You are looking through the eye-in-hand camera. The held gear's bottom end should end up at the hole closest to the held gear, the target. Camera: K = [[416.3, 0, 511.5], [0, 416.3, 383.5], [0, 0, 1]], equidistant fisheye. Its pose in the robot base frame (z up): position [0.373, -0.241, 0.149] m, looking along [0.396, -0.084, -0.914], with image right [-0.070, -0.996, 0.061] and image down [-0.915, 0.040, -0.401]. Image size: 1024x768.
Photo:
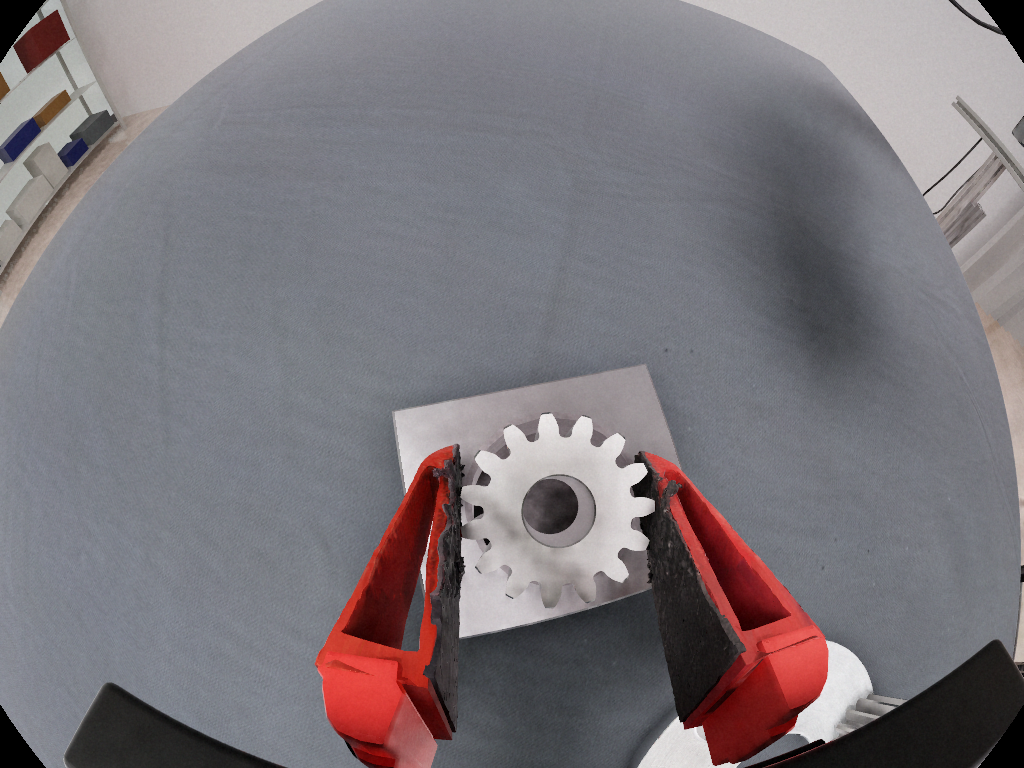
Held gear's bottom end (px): (550, 506)
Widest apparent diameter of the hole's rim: 164 px
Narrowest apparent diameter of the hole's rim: 160 px
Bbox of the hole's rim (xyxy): [472, 417, 634, 580]
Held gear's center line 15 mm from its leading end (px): (555, 509)
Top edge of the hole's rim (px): (553, 417)
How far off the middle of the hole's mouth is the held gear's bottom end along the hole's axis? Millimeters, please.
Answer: Unclear from nearly end-on: about 0 to 12 mm. A side view would help.
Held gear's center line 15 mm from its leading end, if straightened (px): (560, 498)
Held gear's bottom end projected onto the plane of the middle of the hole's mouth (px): (548, 508)
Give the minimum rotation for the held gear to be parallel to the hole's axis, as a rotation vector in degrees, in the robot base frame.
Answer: [5, 9, 0]
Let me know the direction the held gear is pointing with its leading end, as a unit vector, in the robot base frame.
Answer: [0.15, -0.09, -0.98]
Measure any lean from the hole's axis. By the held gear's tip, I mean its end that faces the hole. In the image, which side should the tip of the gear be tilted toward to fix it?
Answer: Left
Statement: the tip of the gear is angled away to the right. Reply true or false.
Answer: true
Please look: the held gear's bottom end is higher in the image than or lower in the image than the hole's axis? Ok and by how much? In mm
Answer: 3 mm lower
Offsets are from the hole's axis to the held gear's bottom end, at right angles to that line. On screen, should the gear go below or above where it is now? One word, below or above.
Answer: above
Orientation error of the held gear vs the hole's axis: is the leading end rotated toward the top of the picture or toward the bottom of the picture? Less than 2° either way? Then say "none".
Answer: Up
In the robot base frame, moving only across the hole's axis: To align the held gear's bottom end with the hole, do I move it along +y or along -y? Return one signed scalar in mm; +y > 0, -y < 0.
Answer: -3
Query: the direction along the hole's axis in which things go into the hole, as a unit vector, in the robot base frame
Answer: [0.00, 0.00, -1.00]
